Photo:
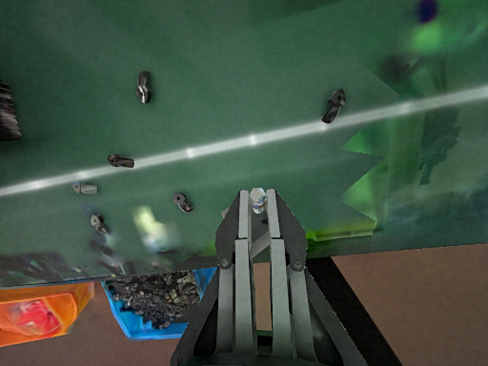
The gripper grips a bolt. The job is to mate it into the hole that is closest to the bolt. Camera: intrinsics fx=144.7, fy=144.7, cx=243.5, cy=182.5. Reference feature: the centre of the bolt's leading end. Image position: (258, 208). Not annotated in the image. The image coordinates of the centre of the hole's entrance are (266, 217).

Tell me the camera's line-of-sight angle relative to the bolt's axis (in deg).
21.0°
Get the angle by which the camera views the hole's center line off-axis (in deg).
28.4°
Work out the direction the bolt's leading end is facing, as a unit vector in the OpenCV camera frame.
[0.10, 0.52, 0.85]
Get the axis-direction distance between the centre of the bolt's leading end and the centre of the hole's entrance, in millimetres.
17.6 mm
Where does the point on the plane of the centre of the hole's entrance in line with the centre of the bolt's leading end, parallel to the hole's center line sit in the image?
(258, 217)
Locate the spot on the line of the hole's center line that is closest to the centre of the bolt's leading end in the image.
(266, 208)
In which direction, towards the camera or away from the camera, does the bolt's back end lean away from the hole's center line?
Towards
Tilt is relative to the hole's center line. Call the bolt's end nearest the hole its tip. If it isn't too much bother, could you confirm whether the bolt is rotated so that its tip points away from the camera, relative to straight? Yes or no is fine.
Yes
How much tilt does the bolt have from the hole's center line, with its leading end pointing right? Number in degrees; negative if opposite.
-0.5
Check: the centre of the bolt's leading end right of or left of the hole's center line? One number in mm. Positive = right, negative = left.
-8.0
